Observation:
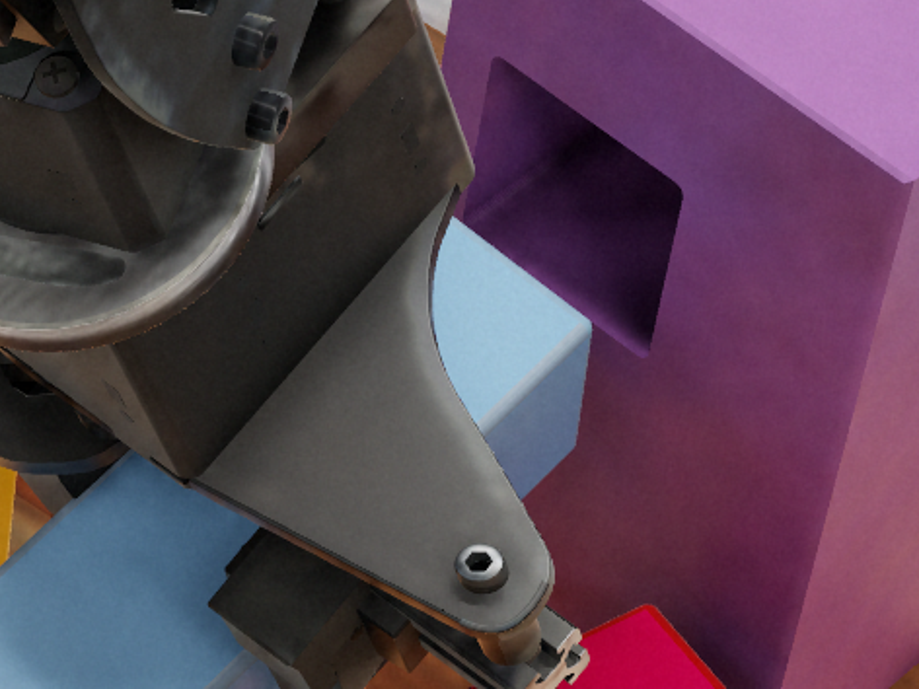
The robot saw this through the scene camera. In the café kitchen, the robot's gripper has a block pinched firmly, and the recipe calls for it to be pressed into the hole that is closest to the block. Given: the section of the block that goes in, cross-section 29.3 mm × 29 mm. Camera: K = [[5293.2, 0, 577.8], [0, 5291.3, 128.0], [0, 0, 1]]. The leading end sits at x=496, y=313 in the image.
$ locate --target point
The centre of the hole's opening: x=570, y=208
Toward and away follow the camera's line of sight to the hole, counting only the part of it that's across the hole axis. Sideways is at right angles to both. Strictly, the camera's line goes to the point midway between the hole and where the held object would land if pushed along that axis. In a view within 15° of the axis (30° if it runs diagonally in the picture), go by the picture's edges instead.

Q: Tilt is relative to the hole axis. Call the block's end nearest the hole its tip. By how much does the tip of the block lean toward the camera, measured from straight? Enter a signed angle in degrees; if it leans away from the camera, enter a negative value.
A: 9°
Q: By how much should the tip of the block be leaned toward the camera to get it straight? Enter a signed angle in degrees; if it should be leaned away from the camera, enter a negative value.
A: -9°
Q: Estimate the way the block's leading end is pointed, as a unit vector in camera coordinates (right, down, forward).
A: [0.64, -0.61, 0.46]
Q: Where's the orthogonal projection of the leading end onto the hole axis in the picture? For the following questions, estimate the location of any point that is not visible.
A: x=509, y=252
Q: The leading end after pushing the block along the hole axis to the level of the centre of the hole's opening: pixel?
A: x=556, y=269
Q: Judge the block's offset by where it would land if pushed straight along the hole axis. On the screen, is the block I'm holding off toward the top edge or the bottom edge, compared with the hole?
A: bottom
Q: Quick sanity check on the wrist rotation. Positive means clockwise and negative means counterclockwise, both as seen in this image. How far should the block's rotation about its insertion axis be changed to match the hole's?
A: -5°
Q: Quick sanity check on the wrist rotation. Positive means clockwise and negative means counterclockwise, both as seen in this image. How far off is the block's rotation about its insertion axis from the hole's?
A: 5°
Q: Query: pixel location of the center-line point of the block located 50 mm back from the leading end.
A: x=213, y=586
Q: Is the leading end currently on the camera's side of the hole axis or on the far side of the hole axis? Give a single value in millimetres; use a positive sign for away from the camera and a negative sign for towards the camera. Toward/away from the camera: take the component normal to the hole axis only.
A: 9.6
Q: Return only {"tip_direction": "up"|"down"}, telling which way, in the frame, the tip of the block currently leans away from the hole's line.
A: {"tip_direction": "up"}
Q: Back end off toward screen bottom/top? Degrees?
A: Toward screen bottom, 7°
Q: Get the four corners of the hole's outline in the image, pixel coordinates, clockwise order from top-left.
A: x=492, y=51, x=685, y=189, x=646, y=362, x=461, y=226
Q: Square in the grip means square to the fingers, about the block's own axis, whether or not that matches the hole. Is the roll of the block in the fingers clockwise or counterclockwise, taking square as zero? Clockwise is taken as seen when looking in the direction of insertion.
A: clockwise
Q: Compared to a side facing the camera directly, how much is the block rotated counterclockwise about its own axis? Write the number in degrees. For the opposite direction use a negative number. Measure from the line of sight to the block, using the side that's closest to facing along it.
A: 20
